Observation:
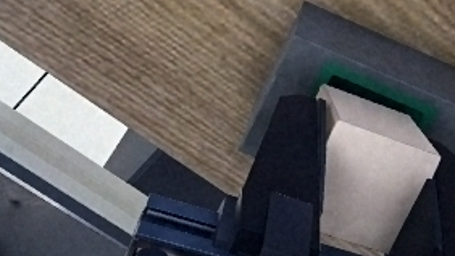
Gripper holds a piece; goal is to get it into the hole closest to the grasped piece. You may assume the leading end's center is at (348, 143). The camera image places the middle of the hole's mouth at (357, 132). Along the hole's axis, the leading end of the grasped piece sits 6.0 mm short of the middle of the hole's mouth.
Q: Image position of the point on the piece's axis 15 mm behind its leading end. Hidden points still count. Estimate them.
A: (357, 165)

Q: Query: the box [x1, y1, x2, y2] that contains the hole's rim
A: [291, 73, 426, 186]

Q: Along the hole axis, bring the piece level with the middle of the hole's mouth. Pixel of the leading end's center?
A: (349, 132)

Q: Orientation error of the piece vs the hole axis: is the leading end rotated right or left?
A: left

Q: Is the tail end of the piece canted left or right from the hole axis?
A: right

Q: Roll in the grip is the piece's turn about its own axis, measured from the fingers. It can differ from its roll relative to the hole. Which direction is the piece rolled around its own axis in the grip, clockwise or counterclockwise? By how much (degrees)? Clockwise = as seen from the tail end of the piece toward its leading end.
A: 1° clockwise

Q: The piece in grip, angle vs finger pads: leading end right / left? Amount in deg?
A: 0°

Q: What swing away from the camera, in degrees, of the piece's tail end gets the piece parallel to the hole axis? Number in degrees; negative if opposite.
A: 14

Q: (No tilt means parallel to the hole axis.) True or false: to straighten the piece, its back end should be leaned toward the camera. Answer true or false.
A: false

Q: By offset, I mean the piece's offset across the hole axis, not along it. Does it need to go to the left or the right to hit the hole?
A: right

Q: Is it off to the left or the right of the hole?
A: left
